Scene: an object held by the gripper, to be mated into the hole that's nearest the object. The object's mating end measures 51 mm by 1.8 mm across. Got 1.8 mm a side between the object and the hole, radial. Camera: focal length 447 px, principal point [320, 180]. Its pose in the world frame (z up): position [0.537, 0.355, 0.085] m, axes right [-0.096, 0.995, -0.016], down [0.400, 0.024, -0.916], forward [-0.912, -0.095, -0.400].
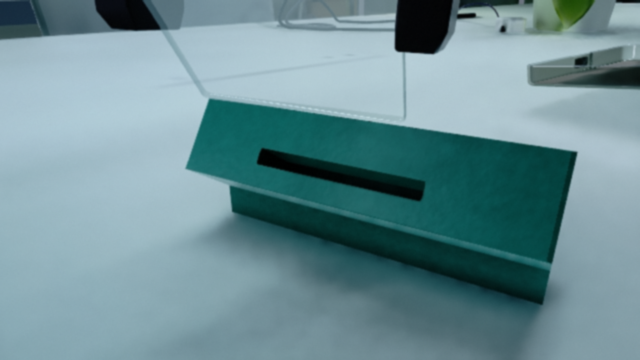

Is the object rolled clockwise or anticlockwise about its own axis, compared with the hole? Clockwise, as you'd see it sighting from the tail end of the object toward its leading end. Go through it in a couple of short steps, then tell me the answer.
Across its leading end, its midline runs from [205, 96] to [405, 121]
Matched to the hole, that would run from [210, 87] to [402, 131]
So it's rolled about 7° anticlockwise
So: anticlockwise

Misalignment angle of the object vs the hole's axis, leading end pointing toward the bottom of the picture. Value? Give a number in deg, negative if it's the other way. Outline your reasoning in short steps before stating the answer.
Leading end at [298, 107]
20 mm back along its center line: [277, 46]
If it were straight, that would be at [251, 69]
The difference has a component of 20.6 px toward the top of the picture
At about 4.49 px/mm, that's 20.6 / 4.49 = 4.6 mm
Its tail end leans asin(4.6 / 20) = 13° that way, so its leading end points toward the bottom of the picture
So: 13

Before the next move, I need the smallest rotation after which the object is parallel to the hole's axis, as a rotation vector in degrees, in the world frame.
[13, 13, -8]

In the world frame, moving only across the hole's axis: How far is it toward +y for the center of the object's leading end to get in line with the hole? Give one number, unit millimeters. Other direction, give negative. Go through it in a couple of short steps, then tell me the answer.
Move to the right ≈ -3.7 mm, along [0.25, 0.93, 0.26]
Move toward the bottom of the picture ≈ 8.0 mm, along [0.63, 0.05, -0.78]
y: -3.7 × 0.93 + 8.0 × 0.05 = -3.0 mm
So: -3.0

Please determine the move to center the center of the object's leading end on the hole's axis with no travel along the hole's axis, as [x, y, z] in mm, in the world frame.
[4.1, -3.0, -7.2]

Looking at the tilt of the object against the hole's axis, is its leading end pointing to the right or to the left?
left

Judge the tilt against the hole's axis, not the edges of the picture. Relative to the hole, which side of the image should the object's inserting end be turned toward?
Right

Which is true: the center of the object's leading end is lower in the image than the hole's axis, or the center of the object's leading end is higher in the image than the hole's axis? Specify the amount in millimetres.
higher, 8.0 mm

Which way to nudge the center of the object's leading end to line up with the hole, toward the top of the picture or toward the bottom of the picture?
down
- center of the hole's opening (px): [332, 171]
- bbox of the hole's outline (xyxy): [256, 147, 426, 201]
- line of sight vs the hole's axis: 29 deg
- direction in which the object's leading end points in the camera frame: [0.18, 0.47, 0.86]
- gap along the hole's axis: 28.0 mm
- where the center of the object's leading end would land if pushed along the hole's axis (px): [344, 144]
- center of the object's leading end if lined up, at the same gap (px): [284, 141]
